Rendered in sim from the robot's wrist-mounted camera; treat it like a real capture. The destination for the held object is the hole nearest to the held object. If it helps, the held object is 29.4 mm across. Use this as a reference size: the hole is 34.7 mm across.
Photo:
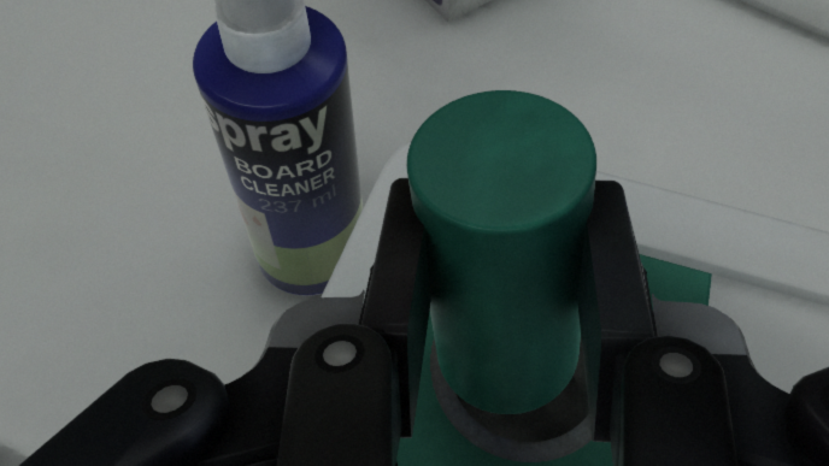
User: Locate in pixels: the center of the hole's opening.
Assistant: (526, 361)
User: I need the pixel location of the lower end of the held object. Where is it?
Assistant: (508, 346)
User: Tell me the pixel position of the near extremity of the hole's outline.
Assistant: (508, 438)
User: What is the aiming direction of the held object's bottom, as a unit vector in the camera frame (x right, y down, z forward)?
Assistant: [0.03, 0.70, 0.71]
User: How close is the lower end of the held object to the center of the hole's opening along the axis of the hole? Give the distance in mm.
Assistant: 13.9 mm
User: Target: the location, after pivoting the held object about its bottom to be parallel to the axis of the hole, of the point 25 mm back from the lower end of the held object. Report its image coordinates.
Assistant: (519, 293)
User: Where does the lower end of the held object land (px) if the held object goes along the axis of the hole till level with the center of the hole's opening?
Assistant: (502, 371)
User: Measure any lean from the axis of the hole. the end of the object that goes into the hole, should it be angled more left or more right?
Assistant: left
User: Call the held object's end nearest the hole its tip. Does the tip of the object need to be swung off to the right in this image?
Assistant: No.
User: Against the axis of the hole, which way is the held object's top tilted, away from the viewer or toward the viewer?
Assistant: away
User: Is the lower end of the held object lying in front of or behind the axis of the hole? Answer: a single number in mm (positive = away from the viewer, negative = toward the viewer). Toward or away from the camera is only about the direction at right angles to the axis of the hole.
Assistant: -3.7
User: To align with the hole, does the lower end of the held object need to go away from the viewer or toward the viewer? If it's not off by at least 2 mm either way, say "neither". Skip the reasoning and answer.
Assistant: away
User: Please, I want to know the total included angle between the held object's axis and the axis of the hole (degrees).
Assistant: 9
